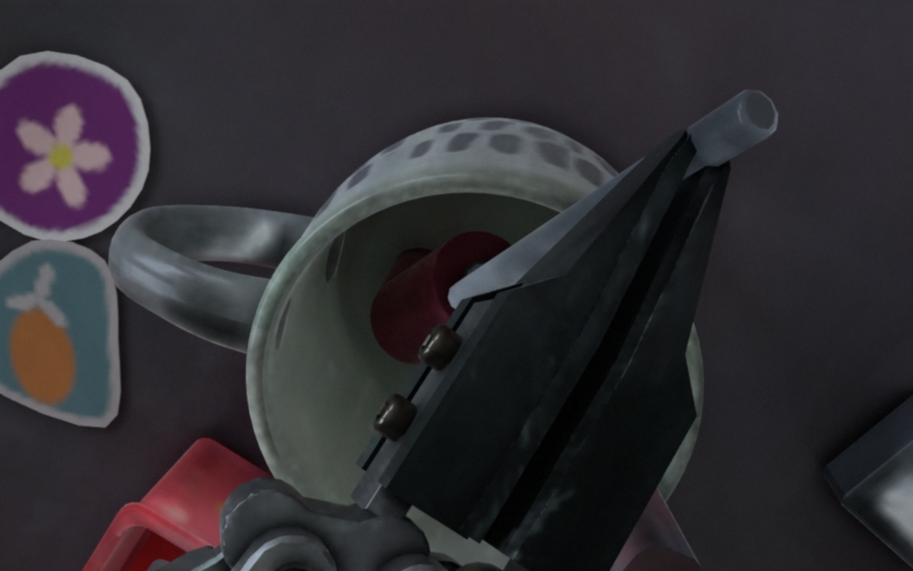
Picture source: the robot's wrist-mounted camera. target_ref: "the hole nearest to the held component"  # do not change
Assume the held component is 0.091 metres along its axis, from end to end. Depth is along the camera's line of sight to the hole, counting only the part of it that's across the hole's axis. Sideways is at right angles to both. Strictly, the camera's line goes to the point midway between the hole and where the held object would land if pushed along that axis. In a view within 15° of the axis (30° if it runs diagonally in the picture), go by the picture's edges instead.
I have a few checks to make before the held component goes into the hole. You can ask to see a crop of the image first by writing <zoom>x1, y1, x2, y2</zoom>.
<zoom>350, 230, 500, 380</zoom>
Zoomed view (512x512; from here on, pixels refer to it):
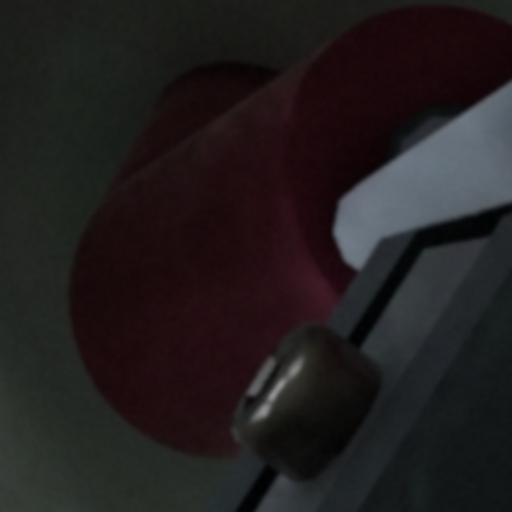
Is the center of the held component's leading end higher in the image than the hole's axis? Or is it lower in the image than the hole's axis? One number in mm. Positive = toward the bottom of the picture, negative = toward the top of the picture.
0.7
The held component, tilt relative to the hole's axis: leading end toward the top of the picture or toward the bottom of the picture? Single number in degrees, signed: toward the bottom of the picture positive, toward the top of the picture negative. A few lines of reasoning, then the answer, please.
Leading end at (376, 233)
10 mm back along its center line: (444, 191)
If it were straight, that would be at (444, 199)
The difference has a component of 6.6 px toward the top of the picture
At about 16.72 px/mm, that's 6.6 / 16.72 = 0.4 mm
Its rear end leans asin(0.4 / 10) = 2° that way, so its leading end points toward the bottom of the picture
Final answer: 2
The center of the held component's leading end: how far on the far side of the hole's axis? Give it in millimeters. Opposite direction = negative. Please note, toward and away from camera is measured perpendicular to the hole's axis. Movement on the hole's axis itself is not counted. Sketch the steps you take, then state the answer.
Leading end at (376, 233), hole at (456, 180)
Gap along the axis ≈ 1.2 mm
Pushed straight in, it lands at (369, 237)
Its miss has a component of 104.0 px nearer to the camera
Scale that way ≈ 13.88 px/mm
Offset = 104.0 / 13.88 = 7.5 mm
Final answer: -7.5
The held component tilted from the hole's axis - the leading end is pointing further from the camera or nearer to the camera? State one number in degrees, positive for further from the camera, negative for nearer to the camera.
-1
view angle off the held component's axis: 28 degrees
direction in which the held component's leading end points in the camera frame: [-0.40, 0.26, 0.88]
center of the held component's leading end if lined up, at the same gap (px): (464, 176)
